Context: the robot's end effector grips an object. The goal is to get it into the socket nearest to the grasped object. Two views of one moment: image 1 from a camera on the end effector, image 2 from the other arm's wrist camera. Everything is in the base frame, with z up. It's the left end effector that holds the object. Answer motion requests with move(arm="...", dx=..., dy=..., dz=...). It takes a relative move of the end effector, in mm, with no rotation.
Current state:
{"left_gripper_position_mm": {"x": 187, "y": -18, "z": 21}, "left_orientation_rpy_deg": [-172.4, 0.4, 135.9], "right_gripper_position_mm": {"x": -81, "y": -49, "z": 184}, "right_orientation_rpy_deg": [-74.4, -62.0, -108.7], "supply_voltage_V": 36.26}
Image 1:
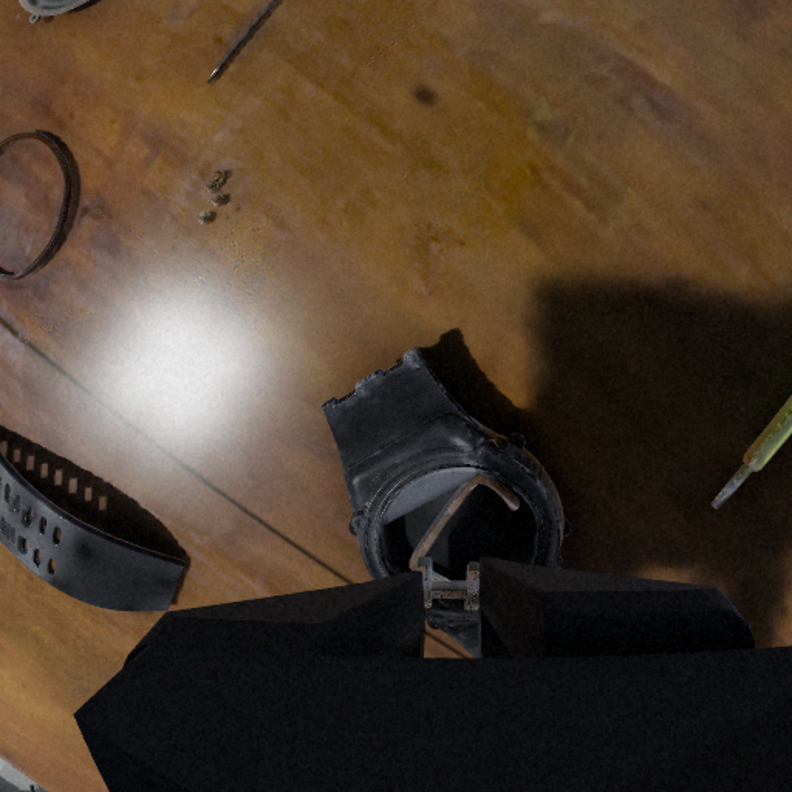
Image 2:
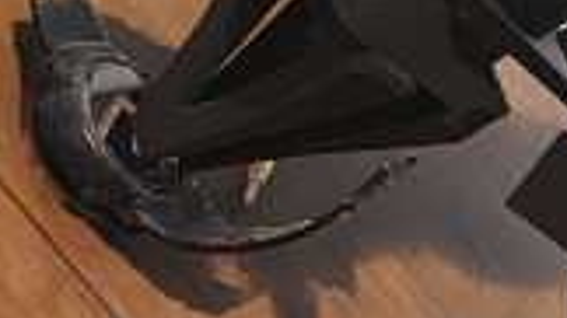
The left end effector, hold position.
move(arm="left", dx=0, dy=0, dz=0)
